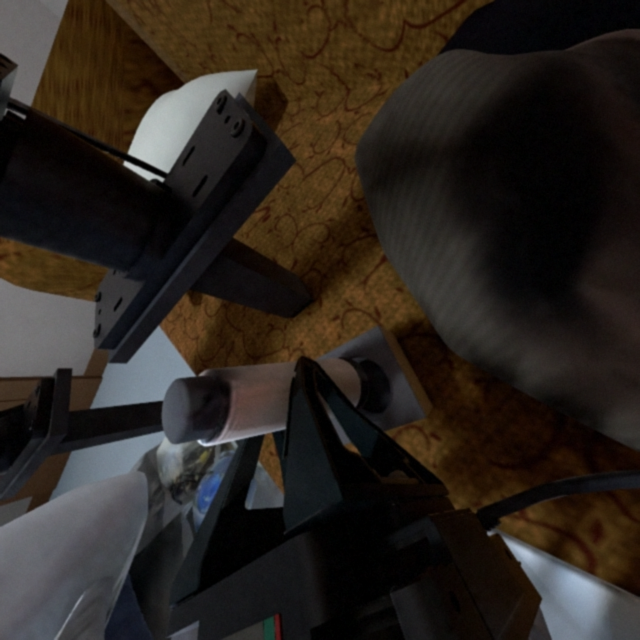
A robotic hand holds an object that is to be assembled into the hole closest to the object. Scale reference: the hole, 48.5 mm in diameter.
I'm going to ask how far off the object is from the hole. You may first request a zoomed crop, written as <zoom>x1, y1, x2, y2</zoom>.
<zoom>90, 240, 440, 590</zoom>
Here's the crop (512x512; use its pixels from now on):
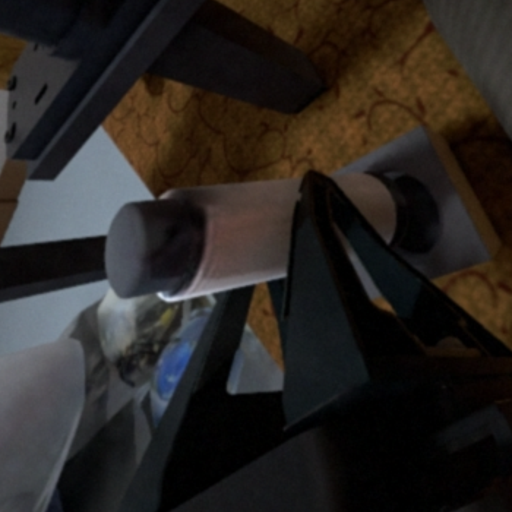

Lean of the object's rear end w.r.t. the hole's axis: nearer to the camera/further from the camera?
Further

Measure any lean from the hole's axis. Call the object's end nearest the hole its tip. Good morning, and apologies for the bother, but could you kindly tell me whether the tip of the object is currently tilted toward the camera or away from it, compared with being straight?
Toward

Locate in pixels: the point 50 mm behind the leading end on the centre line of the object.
[314, 221]

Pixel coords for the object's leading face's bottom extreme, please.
[378, 256]

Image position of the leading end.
[369, 212]

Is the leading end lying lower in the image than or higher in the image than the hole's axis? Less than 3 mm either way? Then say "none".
Higher

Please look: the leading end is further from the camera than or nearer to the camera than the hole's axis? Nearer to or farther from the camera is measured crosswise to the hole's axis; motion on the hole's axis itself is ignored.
Further

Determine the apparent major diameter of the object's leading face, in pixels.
86 px

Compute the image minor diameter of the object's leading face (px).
71 px

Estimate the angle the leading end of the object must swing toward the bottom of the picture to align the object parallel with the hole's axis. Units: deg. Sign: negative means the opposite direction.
-0.1

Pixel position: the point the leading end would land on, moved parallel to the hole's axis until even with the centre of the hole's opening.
[370, 212]

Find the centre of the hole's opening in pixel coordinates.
[394, 216]

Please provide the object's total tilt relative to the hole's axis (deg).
3.9°
